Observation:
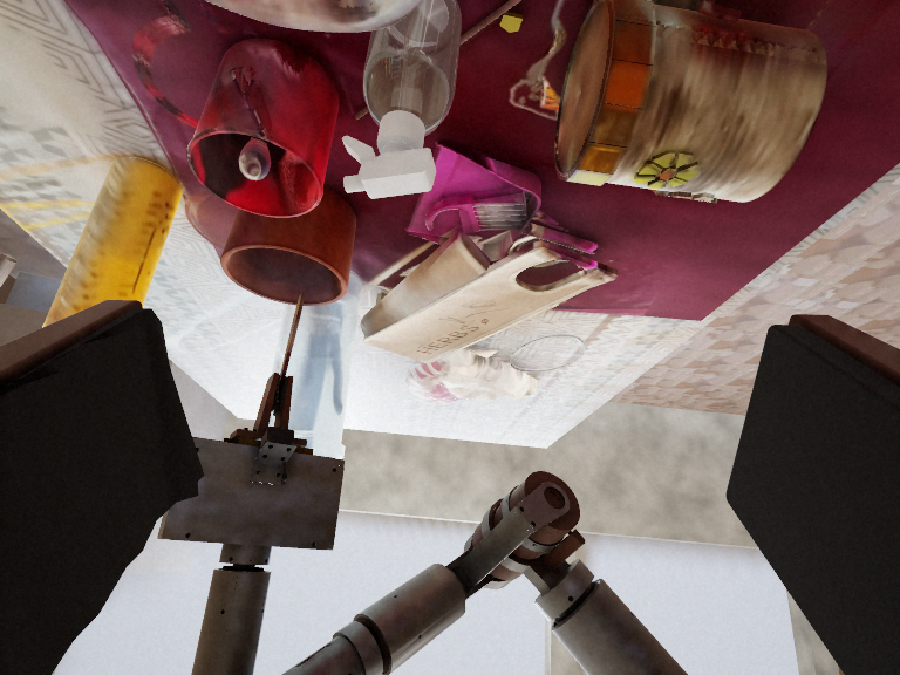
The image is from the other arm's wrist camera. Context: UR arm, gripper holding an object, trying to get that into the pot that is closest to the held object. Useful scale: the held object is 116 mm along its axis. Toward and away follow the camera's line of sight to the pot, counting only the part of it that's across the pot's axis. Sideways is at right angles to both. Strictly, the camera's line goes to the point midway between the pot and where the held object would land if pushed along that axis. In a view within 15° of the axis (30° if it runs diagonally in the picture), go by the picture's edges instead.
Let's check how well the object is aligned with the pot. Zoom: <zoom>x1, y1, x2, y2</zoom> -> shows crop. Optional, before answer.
<zoom>180, 140, 440, 400</zoom>
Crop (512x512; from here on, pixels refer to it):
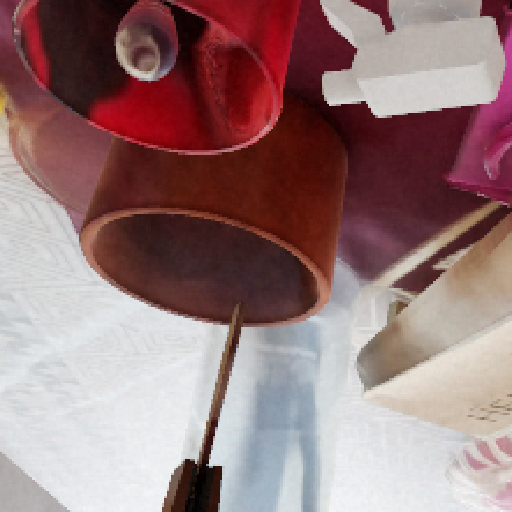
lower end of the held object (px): (240, 305)
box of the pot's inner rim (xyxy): [91, 213, 319, 323]
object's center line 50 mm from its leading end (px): (219, 391)
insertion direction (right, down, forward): [0.08, -0.92, 0.39]
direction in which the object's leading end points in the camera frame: [0.12, -0.93, 0.35]
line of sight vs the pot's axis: 64 deg
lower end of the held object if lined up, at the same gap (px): (205, 283)
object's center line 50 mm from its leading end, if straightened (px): (222, 390)
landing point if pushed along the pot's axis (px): (242, 296)
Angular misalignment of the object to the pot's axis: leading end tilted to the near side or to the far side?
near side
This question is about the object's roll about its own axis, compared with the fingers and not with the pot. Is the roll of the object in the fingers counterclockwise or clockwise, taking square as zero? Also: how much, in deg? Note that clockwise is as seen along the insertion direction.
Can't tell exactly from this view: probably between 14 deg clockwise and 28 deg counterclockwise. A closer look or another angle would help.
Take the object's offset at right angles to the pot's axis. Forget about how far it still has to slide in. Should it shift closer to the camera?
Yes
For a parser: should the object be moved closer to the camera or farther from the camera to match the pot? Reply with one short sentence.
It should be moved closer to the camera.
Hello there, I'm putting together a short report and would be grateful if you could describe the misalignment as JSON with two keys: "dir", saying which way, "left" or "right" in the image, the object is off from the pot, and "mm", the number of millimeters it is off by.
{"dir": "right", "mm": 19.6}
